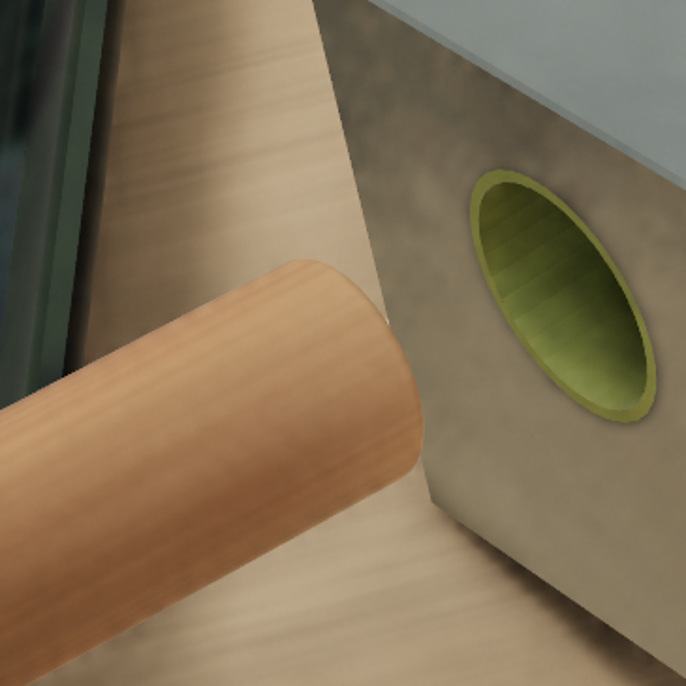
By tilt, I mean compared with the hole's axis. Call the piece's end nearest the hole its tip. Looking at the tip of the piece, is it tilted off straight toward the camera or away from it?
Away

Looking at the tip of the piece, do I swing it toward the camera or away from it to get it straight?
Toward

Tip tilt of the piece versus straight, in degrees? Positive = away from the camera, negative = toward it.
+3°

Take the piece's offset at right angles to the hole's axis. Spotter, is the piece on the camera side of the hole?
No

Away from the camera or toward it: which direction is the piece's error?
Away from the camera.

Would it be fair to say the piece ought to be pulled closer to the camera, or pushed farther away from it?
pulled

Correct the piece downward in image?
Yes

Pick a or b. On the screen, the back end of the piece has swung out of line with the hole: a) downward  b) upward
b

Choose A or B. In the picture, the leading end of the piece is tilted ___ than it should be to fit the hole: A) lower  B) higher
A
